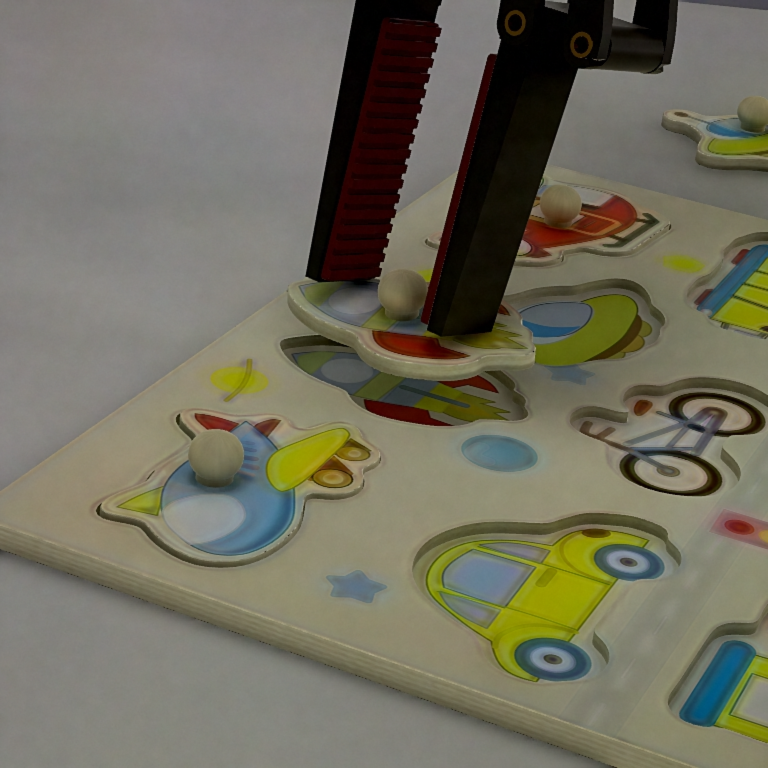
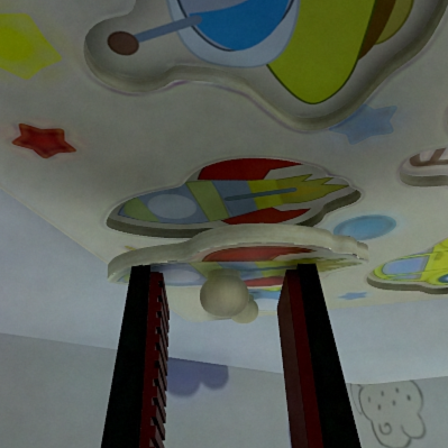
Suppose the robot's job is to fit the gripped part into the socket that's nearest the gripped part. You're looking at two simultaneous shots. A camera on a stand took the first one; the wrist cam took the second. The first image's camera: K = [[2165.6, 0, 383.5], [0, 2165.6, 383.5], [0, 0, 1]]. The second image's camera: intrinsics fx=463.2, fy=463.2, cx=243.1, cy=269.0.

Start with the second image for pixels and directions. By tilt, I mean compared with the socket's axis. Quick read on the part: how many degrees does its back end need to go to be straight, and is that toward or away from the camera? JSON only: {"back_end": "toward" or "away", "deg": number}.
{"back_end": "toward", "deg": 5.1}

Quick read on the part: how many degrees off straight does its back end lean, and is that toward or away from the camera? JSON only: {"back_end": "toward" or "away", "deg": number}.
{"back_end": "away", "deg": 5.1}

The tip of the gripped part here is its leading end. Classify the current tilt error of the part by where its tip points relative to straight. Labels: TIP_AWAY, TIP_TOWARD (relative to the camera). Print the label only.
TIP_TOWARD
